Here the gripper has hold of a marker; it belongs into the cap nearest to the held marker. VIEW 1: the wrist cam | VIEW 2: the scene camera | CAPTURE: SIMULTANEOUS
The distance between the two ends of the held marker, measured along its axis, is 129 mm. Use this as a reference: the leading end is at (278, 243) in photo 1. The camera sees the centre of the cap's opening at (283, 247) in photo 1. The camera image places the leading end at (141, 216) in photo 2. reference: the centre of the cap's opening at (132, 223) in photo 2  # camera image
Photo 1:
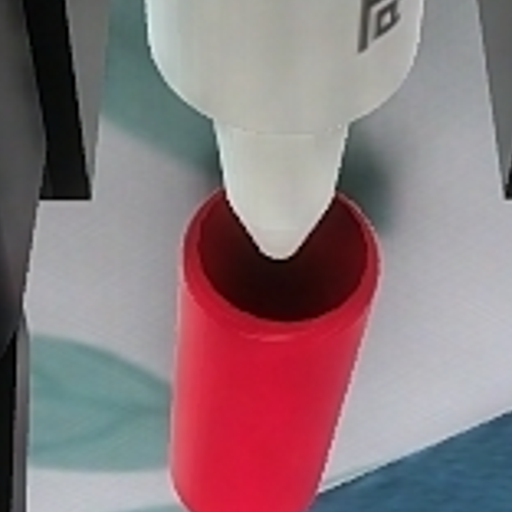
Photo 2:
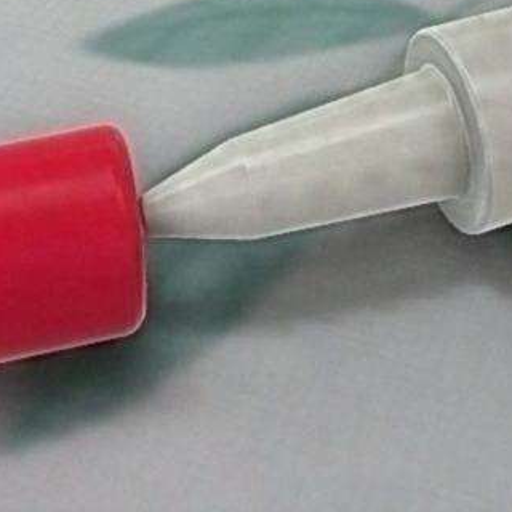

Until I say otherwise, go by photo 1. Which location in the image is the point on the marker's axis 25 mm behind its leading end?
(283, 38)
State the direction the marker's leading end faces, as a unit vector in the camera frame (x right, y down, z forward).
[-0.02, 0.65, 0.76]
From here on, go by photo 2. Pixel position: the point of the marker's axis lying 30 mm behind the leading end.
(484, 119)
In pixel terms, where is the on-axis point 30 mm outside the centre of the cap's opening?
(489, 149)
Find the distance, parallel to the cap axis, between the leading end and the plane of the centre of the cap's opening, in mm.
0.7 mm
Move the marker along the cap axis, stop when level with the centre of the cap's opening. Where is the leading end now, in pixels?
(131, 218)
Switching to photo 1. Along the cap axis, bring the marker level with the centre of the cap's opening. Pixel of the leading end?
(277, 248)
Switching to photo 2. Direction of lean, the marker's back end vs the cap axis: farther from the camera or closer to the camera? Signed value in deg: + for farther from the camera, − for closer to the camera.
2
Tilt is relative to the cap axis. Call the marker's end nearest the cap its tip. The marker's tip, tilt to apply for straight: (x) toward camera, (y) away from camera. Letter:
y
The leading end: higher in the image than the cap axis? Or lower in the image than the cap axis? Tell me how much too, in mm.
Higher, 0.3 mm
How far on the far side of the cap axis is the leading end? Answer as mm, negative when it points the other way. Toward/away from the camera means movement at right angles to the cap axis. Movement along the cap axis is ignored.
0.2
